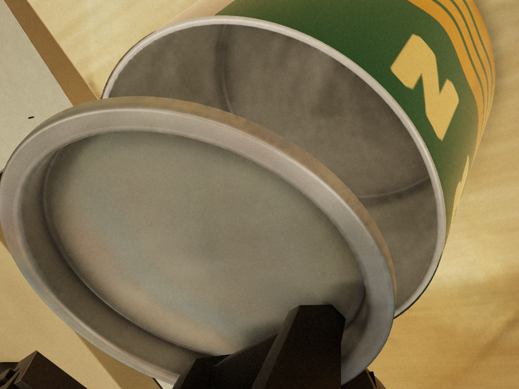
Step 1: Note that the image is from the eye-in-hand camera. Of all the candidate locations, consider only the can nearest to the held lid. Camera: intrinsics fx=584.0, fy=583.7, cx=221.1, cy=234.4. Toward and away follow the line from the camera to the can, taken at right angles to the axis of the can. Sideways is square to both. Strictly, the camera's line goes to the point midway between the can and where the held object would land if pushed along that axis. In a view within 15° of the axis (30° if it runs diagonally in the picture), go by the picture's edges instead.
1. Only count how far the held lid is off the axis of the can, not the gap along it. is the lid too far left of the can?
yes
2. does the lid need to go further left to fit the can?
no
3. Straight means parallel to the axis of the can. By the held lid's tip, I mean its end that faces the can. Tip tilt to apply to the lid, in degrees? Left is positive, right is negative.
-10°
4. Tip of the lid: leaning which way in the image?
Left
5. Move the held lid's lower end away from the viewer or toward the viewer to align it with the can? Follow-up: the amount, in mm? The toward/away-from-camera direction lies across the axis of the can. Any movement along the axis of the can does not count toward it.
toward, 8.1 mm
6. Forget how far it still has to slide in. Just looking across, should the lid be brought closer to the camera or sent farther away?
closer
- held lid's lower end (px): [200, 248]
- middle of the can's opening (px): [250, 203]
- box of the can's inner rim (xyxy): [102, 25, 436, 332]
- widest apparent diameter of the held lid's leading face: 341 px
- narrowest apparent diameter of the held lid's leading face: 227 px
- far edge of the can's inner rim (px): [185, 285]
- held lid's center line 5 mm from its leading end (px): [191, 268]
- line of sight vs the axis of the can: 44°
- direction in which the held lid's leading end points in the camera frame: [0.30, -0.67, 0.68]
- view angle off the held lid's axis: 49°
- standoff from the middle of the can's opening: 8.2 mm
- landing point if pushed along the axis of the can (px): [222, 221]
